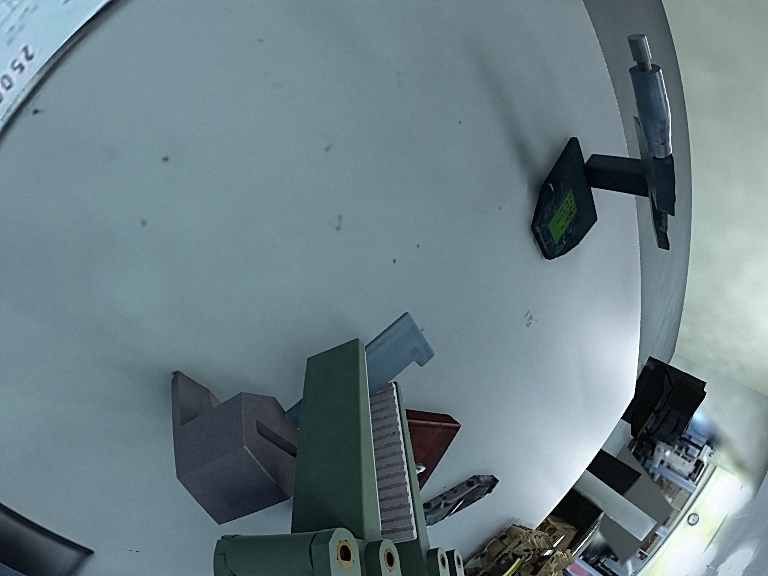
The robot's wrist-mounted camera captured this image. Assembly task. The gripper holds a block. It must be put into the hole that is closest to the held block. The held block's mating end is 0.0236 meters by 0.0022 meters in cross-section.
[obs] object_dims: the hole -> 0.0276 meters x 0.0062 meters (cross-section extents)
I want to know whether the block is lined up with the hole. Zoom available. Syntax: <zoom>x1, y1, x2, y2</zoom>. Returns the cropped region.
<zoom>220, 230, 560, 570</zoom>
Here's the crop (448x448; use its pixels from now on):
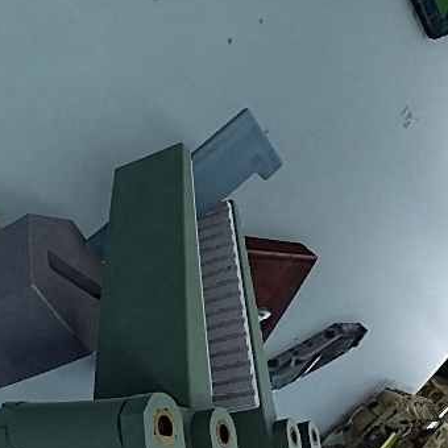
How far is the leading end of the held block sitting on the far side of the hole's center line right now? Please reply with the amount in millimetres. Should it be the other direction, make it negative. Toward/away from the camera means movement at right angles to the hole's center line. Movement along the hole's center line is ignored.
18.9
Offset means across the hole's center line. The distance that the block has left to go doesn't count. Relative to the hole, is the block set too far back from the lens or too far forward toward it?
Too far back from the lens, 18.9 mm.
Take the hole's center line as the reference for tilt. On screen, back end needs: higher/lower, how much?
Lower, 9°
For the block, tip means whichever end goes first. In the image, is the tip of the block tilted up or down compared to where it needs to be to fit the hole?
down
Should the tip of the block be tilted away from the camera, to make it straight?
Yes
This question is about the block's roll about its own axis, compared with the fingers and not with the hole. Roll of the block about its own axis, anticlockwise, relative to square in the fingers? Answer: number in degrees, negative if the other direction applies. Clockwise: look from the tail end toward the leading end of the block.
-4
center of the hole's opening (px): x=80, y=280
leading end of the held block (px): x=105, y=262
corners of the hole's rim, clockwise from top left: x=46, y=248, x=107, y=290, x=110, y=307, x=48, y=267
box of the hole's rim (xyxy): [46, 248, 110, 307]
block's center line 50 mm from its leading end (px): x=229, y=166
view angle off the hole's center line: 63 degrees
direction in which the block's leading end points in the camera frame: [-0.78, 0.61, -0.16]
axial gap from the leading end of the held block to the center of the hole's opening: 1.3 mm
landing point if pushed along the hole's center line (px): x=101, y=263
